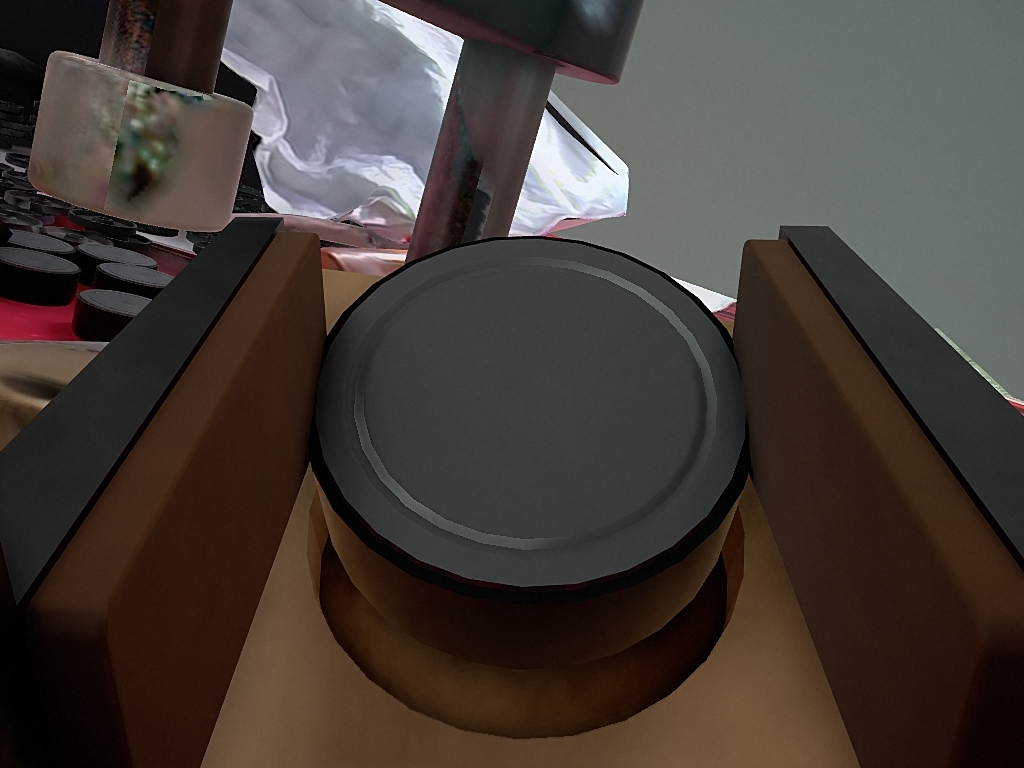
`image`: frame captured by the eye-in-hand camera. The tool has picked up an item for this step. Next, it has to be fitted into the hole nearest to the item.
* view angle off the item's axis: 31.5 degrees
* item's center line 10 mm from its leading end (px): (529, 420)
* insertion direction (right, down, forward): [-0.02, 0.62, 0.79]
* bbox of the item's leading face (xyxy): [330, 337, 723, 675]
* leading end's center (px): (526, 486)
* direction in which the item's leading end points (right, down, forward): [-0.01, 0.60, 0.80]
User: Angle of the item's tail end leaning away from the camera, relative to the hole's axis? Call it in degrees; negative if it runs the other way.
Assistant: -1.1
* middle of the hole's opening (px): (526, 521)
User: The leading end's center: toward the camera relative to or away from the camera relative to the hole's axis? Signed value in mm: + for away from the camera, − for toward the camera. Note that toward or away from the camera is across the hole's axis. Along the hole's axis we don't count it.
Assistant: 1.6
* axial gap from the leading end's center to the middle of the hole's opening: 3.1 mm
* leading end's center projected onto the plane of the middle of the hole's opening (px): (525, 505)
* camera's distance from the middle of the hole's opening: 9.2 cm
